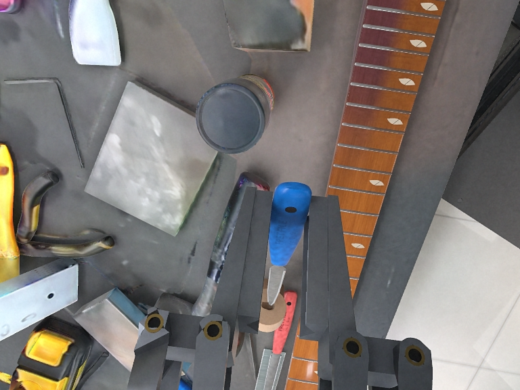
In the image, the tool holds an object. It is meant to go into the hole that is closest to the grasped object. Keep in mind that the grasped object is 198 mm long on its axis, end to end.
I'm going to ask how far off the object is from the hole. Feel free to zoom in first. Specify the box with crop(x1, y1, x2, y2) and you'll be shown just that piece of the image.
crop(220, 260, 320, 360)
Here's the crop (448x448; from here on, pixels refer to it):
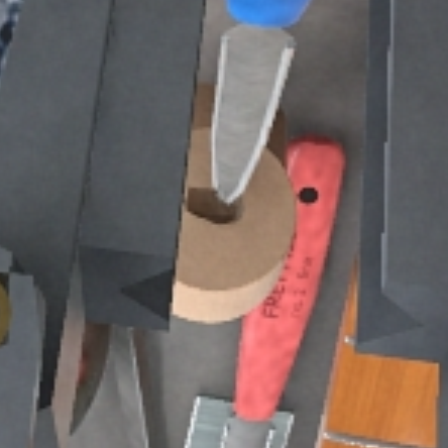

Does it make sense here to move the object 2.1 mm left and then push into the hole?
No. Tilt the object's tail end 5 degrees away from the camera, pivoting on its leading end. Then make that move, and guide it straight in.

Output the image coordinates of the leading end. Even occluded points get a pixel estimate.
(226, 200)

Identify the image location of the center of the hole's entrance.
(214, 206)

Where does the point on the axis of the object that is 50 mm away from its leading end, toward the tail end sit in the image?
(240, 131)

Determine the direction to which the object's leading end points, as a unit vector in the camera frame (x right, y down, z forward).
[-0.02, 0.52, 0.85]

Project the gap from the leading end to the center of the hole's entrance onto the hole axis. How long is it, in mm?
4.8 mm

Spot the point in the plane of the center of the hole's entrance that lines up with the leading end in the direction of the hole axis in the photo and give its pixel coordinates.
(224, 208)

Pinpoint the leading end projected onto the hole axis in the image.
(216, 199)

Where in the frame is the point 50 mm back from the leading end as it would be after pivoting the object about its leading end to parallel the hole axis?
(245, 107)
